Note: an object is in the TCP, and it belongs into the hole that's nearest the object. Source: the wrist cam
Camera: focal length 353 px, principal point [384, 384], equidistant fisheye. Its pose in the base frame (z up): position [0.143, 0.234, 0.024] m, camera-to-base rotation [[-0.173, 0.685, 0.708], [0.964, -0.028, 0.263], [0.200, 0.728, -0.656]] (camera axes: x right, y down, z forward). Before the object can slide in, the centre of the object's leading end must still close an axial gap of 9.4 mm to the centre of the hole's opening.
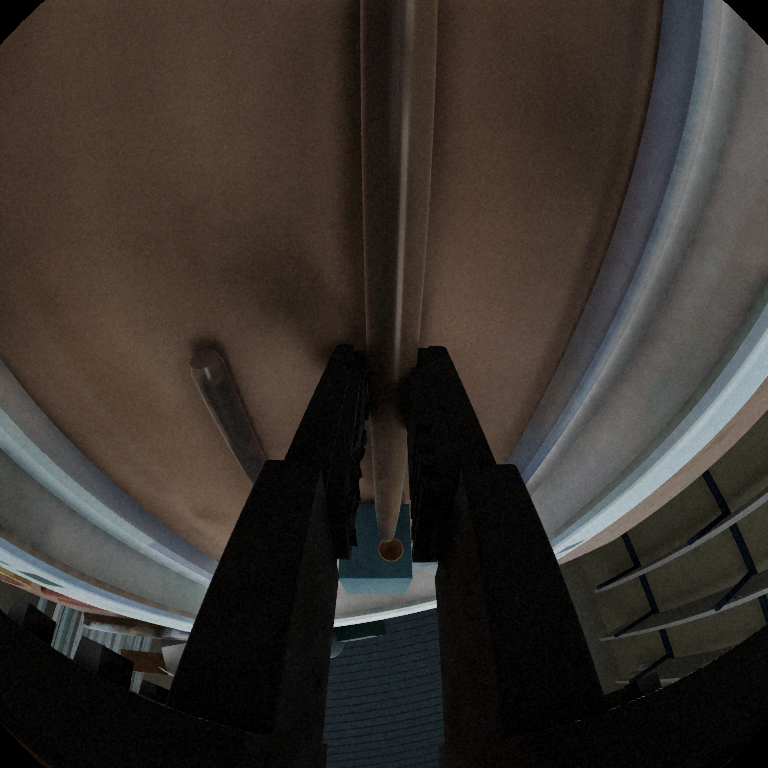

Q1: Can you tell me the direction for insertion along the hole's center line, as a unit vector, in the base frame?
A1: [0.99, 0.16, 0.00]

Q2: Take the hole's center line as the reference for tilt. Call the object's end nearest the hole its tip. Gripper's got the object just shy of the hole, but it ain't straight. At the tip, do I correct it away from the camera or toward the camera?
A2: Away

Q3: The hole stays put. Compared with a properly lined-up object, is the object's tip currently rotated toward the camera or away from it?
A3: The tip is rotated 5° toward the camera.

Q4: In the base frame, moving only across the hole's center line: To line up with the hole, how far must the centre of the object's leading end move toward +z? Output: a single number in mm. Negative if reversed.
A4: 3

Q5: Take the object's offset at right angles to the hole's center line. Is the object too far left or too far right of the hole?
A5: left

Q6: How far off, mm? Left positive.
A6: 2 mm

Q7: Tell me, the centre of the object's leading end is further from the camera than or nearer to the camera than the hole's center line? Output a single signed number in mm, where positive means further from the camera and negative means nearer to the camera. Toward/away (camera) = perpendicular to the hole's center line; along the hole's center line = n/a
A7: 3

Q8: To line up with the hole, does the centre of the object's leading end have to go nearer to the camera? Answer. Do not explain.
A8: yes

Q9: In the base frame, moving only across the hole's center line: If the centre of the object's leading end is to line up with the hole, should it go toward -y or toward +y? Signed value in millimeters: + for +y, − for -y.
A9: 1

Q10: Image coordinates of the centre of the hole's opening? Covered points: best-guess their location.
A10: [390, 549]

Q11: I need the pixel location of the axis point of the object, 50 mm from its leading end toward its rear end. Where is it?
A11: [389, 455]

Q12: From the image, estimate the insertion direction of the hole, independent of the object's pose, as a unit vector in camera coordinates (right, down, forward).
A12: [-0.01, 0.67, 0.74]

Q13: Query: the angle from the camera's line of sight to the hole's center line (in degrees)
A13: 15°

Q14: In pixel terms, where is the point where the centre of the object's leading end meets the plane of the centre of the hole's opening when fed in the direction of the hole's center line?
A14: [386, 542]

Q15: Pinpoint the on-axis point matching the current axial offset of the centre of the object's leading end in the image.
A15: [391, 542]
